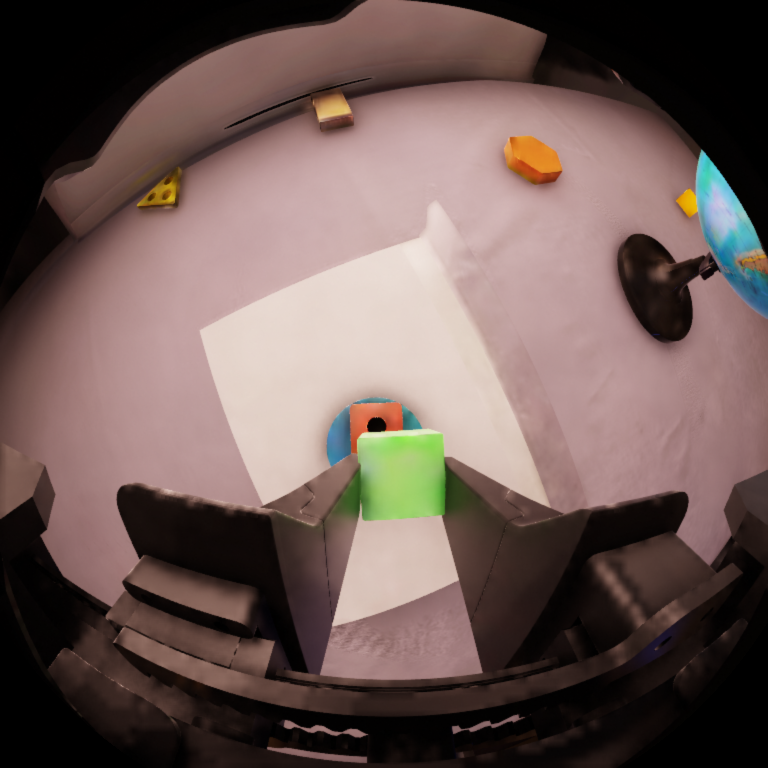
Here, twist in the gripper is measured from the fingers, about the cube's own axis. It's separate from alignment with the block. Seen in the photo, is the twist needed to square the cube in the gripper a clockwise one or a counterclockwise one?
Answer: It's a clockwise twist.

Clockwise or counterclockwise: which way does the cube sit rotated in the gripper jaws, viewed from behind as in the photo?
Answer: Counterclockwise

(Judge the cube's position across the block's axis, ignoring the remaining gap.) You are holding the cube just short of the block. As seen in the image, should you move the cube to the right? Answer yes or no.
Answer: No

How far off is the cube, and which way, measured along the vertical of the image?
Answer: 4 mm toward the bottom

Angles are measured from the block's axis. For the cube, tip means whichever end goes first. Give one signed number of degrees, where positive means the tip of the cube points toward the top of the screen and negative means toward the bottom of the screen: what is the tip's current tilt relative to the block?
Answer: 1.6
